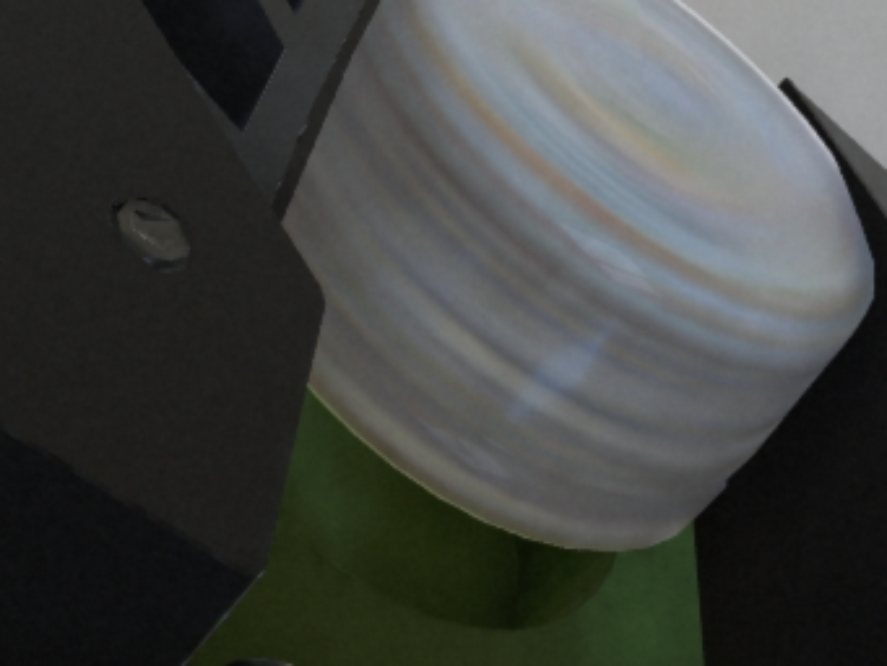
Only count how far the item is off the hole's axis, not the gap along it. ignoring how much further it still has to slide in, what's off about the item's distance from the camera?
it's too close
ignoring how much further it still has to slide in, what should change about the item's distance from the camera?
make it farther
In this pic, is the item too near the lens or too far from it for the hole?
Too near
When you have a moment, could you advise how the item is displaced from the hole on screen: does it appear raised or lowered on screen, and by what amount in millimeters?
Lowered, 2 mm
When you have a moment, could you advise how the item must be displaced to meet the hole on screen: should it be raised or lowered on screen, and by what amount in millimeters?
Raised, 2 mm
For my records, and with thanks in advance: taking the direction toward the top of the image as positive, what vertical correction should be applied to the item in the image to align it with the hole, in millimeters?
+2 mm
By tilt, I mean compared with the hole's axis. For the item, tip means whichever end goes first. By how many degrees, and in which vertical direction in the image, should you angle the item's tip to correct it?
5° up
